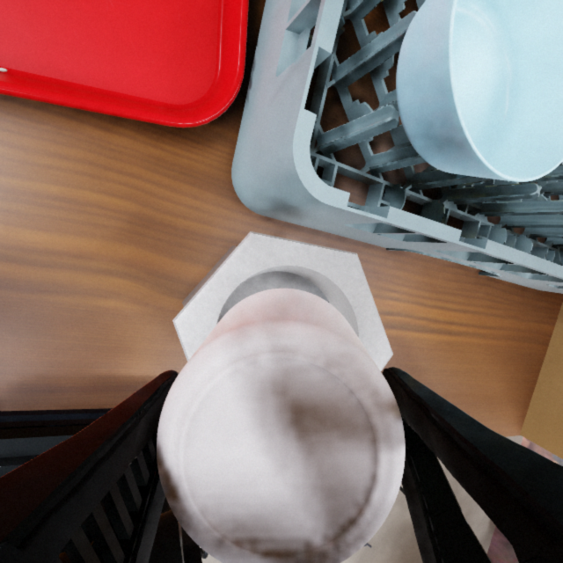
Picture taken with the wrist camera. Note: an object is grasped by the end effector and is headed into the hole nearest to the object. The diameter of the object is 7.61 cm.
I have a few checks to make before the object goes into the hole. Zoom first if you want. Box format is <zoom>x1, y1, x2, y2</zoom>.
<zoom>110, 200, 450, 540</zoom>
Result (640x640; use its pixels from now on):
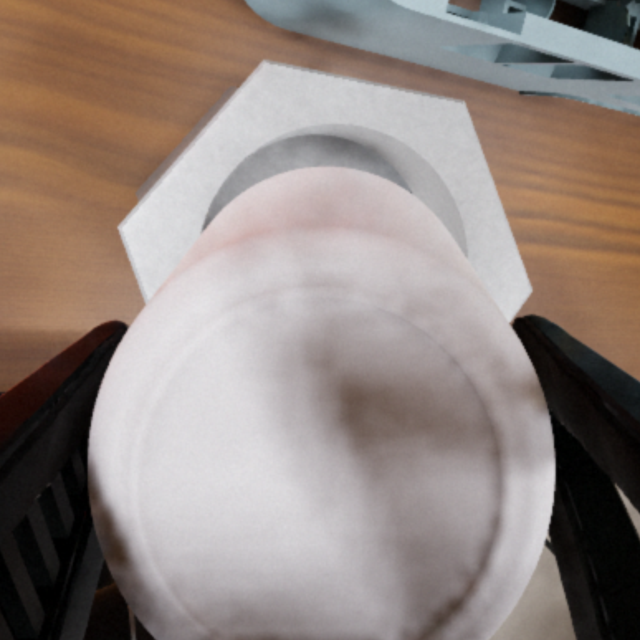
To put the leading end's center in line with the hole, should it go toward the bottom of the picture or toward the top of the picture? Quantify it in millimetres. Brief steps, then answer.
Leading end at (326, 313), hole at (337, 261)
Gap along the axis ≈ 16.0 mm
Pushed straight in, it lands at (316, 301)
Its miss has a component of 39.7 px toward the bottom of the picture
Scale that way ≈ 3.52 px/mm
Offset = 39.7 / 3.52 = 11.3 mm
Answer: up, 11.3 mm
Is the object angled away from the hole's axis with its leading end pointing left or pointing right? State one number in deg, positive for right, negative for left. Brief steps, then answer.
Leading end at (326, 313)
50 mm back along its center line: (323, 378)
If it were straight, that would be at (377, 375)
The difference has a component of 52.4 px left
At about 5.63 px/mm, that's 52.4 / 5.63 = 9.3 mm
Its tail end leans asin(9.3 / 50) = 11° that way, so its leading end points right
Answer: 11
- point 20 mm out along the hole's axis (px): (353, 271)
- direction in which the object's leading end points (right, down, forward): [0.01, 0.05, 1.00]
